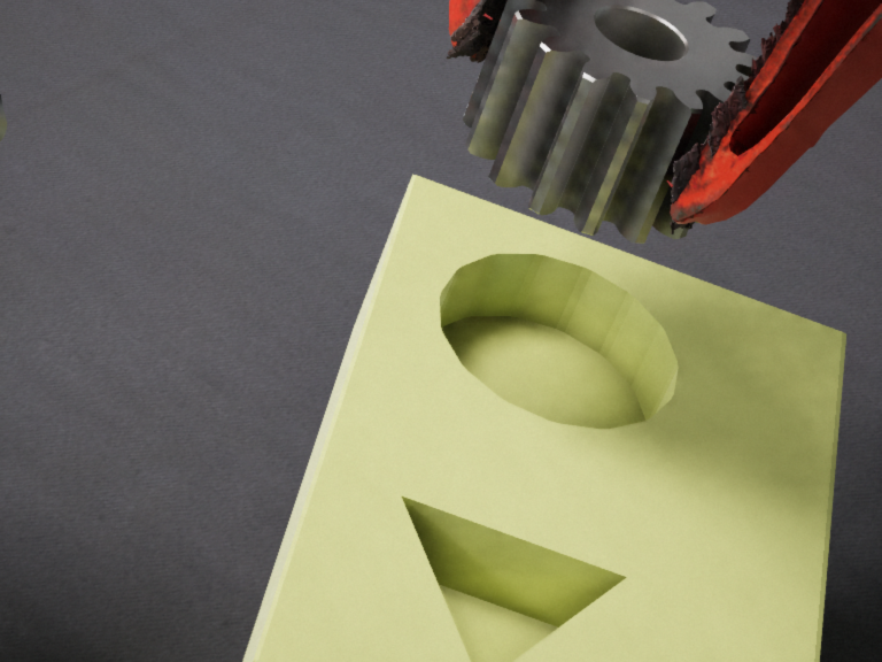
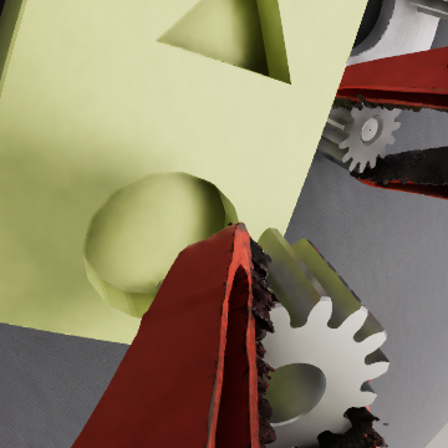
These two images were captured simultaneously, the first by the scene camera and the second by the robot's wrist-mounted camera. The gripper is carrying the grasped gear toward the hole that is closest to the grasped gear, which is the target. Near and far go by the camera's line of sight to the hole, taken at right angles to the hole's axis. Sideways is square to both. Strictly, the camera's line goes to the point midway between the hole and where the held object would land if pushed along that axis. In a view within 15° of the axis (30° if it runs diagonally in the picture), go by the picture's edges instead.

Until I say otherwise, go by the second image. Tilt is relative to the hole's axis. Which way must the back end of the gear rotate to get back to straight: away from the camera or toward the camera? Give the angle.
Toward the camera, 4°
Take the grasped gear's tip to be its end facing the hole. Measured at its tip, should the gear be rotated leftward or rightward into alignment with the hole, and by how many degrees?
Leftward, 3°
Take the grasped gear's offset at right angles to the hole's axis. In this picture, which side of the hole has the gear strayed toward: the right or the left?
It has strayed toward the right.
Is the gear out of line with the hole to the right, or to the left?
right
